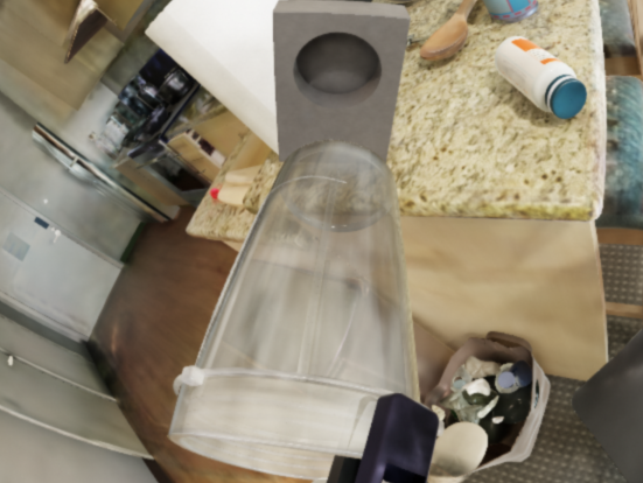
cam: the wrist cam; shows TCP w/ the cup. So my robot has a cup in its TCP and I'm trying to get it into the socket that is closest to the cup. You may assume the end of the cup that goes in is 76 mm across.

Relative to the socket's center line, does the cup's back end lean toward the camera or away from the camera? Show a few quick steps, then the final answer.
If it were straight, the cup would be seen about 43° from end-on
It's seen about 42° from end-on
Its back end leans 43 - 42 = 1° toward the camera, so its leading end points away from the camera
Answer: toward
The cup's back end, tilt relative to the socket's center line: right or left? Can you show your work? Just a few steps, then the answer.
Leading end at (337, 185)
50 mm back along its center line: (327, 249)
If it were straight, that would be at (337, 251)
The difference has a component of 10.3 px left
At about 1.92 px/mm, that's 10.3 / 1.92 = 5.4 mm
Its back end leans asin(5.4 / 50) = 6° that way, so its leading end points right
Answer: left
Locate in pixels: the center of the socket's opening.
(337, 72)
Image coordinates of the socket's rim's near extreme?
(337, 32)
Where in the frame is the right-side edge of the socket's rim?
(381, 73)
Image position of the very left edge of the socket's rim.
(293, 73)
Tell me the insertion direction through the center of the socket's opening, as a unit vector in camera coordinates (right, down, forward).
[-0.04, -0.78, 0.63]
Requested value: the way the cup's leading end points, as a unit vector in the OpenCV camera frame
[0.07, -0.75, 0.65]
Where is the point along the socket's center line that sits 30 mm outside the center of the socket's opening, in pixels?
(337, 87)
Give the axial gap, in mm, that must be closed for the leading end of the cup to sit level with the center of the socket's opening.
Hard to tell from this far: probably 142 to 180 mm. A closer look would help.
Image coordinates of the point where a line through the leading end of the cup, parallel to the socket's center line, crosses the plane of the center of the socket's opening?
(337, 68)
